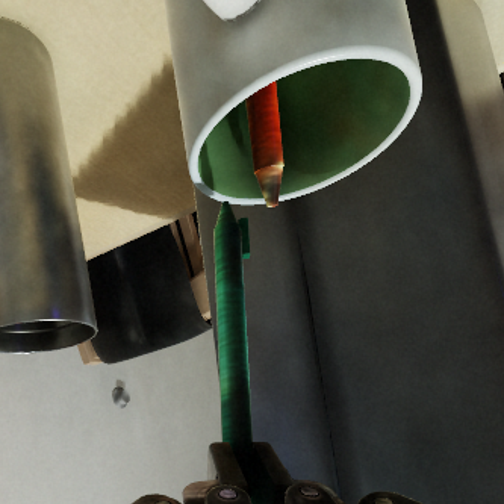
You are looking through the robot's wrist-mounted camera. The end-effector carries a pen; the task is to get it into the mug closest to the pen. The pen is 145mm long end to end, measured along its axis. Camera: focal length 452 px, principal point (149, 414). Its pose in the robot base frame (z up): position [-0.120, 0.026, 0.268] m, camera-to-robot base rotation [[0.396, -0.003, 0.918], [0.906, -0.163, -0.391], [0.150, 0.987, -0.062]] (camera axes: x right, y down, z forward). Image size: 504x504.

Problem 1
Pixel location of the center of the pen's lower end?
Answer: (225, 203)

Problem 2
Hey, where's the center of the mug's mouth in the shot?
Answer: (297, 146)

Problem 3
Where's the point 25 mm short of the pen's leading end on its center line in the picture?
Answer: (228, 253)

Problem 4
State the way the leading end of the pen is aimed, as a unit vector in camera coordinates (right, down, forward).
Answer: [0.00, -0.97, 0.25]

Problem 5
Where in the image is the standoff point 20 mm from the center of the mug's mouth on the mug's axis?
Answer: (306, 195)

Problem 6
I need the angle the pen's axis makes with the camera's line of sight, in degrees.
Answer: 51

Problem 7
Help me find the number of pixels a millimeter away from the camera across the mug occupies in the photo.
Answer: 1.5

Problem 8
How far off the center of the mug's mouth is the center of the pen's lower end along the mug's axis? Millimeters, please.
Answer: 6 mm

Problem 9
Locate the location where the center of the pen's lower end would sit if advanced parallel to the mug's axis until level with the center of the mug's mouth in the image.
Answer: (223, 190)

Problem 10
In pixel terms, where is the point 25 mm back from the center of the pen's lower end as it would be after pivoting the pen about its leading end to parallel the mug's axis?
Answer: (234, 258)

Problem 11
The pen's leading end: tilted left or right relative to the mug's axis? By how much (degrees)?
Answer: 5° right

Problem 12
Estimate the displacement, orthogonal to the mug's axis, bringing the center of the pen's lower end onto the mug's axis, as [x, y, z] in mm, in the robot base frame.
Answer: [-12.2, 32.6, 0.0]

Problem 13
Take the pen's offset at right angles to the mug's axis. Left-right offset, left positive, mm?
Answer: 31 mm

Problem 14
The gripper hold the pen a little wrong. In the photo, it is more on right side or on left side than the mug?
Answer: Left side

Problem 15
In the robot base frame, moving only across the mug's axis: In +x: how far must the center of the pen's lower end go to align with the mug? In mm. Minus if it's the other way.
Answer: -12

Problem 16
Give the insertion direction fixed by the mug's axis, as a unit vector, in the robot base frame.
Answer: [0.00, 0.00, -1.00]

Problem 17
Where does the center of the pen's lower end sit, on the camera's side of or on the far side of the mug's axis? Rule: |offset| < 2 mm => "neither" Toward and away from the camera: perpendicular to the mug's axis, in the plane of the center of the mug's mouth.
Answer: far side

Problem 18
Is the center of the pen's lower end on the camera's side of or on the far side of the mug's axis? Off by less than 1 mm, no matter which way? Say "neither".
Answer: far side

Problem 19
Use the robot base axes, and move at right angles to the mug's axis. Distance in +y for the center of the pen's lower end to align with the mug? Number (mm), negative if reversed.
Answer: 33

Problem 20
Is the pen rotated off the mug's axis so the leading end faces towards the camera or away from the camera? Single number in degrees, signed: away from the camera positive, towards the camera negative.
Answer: 13

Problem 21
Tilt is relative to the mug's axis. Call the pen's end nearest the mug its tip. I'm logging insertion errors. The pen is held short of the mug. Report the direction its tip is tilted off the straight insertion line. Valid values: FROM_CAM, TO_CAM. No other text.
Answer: FROM_CAM

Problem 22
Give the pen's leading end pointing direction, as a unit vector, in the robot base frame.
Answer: [0.23, 0.06, -0.97]
